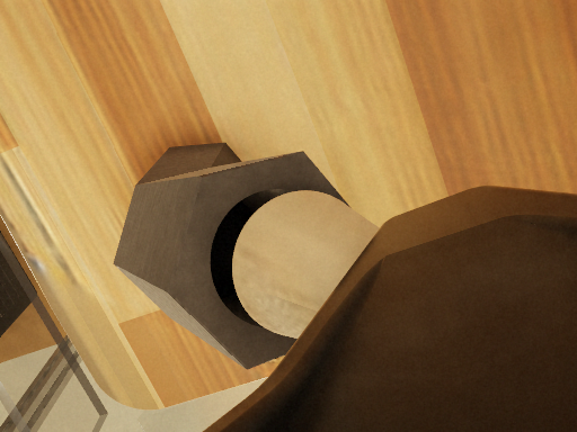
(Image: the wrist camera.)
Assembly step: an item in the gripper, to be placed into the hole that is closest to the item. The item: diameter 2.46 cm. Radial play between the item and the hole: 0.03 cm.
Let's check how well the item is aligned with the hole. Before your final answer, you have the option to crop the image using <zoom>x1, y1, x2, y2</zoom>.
<zoom>100, 140, 370, 410</zoom>
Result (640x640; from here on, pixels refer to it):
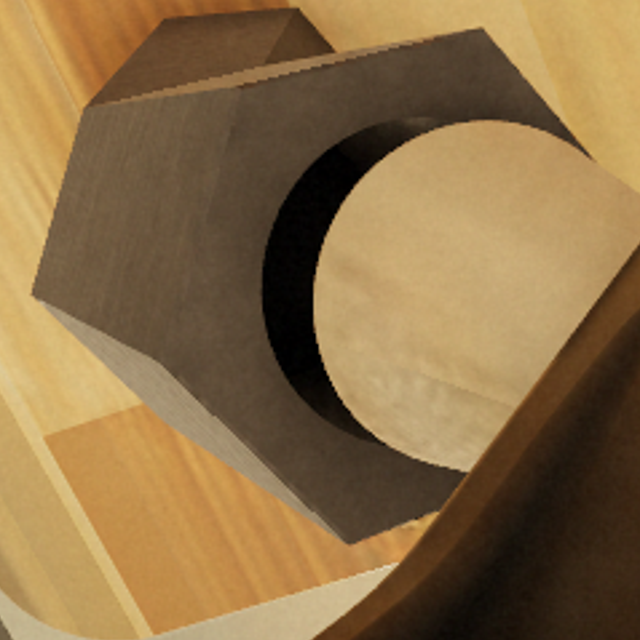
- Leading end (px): [480, 293]
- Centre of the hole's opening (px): [419, 282]
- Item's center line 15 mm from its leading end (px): [566, 333]
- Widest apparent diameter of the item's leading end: 348 px
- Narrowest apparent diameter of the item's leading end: 320 px
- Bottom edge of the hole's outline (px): [387, 445]
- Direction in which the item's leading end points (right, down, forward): [-0.33, -0.09, 0.94]
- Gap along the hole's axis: 9.8 mm
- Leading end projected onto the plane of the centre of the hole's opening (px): [423, 282]
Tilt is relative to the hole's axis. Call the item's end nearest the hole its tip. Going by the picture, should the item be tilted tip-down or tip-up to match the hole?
tip-down
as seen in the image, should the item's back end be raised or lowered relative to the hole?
it should be raised.
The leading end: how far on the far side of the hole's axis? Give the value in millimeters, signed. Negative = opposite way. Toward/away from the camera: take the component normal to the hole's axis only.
0.3
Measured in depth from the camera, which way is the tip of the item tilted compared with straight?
Away from the camera
